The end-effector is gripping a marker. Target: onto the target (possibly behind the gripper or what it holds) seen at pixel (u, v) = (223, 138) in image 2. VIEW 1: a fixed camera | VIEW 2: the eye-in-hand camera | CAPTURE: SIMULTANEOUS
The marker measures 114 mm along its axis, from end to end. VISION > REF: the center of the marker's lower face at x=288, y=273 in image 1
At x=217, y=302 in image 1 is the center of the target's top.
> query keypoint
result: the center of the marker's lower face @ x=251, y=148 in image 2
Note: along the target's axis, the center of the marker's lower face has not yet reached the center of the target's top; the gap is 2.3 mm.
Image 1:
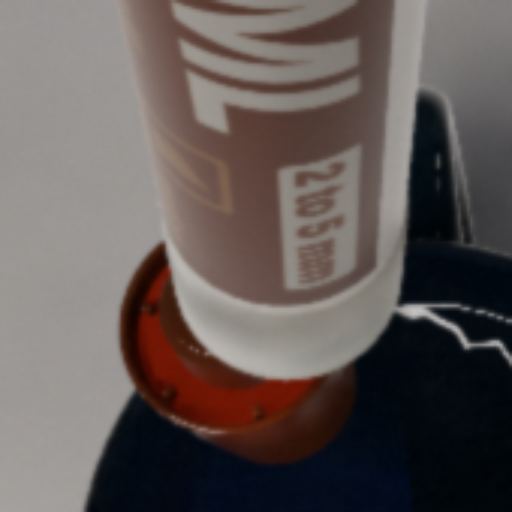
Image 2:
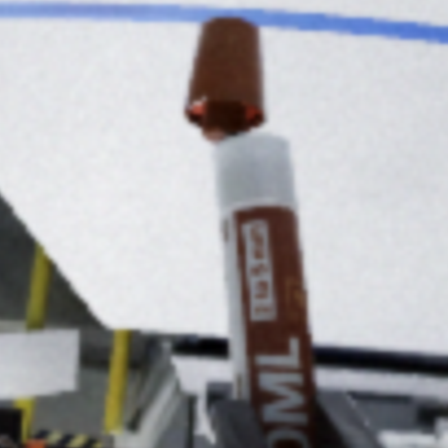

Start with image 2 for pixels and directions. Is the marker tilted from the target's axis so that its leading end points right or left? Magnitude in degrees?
9° left

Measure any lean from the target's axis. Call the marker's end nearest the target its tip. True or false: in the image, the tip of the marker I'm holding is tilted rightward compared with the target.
False

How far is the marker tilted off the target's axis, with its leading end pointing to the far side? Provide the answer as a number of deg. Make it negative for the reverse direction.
2

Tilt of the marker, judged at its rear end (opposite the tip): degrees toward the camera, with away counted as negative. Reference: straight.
2°
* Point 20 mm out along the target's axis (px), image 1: x=159, y=221
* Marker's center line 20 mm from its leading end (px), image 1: x=282, y=172
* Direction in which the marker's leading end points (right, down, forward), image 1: [-0.04, 0.38, 0.92]
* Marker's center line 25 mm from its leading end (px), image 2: x=262, y=255
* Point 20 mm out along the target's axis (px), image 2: x=218, y=222
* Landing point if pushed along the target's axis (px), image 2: x=251, y=139
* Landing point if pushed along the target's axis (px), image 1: x=293, y=281

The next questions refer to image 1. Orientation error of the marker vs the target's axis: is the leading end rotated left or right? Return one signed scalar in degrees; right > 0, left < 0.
-9

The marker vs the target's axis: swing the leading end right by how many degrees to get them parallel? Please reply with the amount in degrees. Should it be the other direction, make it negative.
9

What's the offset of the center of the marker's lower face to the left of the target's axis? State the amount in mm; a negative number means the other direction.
-6
